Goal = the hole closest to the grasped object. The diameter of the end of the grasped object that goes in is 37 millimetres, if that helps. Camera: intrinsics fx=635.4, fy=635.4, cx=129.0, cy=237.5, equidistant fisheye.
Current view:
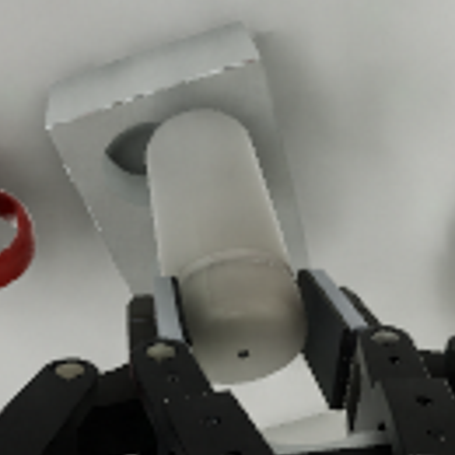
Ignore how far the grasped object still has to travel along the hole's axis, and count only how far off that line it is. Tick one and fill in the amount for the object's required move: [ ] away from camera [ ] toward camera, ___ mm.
Away from camera, 5.1 mm
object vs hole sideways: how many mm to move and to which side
16.3 mm, left
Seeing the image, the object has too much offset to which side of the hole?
The right
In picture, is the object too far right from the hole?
Yes
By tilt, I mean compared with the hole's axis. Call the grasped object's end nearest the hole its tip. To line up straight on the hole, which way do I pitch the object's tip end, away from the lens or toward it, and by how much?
Away from the lens, 4°
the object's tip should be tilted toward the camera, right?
no
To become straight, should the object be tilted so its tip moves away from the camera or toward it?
It should be tilted so its tip moves away from the camera.
